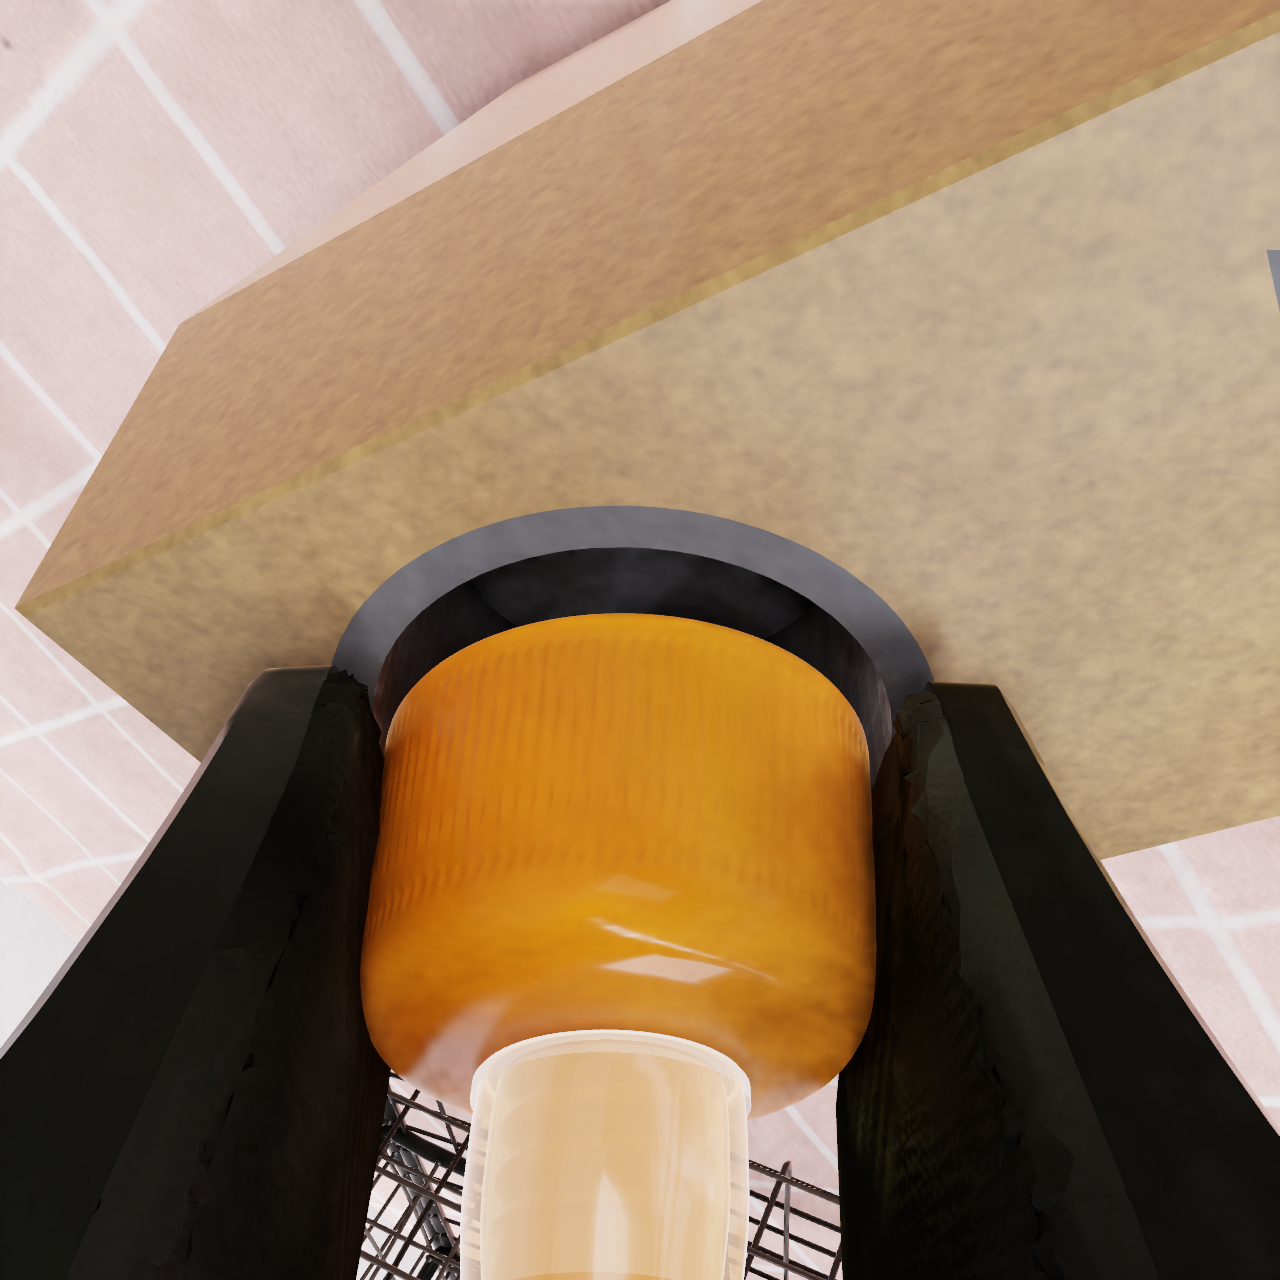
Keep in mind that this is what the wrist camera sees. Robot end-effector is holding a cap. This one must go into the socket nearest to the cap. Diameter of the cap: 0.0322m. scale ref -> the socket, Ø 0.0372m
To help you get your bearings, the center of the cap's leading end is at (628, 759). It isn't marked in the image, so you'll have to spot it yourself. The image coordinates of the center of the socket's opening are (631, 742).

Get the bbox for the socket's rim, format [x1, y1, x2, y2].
[375, 547, 889, 888]
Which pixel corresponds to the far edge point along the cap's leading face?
(620, 880)
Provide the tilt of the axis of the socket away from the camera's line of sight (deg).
49.7°
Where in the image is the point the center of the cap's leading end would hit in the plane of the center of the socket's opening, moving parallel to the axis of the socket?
(631, 711)
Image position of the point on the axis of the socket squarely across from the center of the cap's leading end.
(628, 790)
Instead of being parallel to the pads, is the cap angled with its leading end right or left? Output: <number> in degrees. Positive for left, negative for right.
-1.8
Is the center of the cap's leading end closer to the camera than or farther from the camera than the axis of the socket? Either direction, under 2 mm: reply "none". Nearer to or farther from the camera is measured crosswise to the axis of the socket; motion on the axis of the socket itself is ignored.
Closer
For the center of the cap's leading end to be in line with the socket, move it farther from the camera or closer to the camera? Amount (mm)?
Farther, 3.4 mm
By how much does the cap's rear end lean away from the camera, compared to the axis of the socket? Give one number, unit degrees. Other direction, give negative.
3.9
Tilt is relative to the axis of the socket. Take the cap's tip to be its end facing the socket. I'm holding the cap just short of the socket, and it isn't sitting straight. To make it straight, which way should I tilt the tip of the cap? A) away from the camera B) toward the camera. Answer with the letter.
A
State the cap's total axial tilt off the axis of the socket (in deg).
3.9°
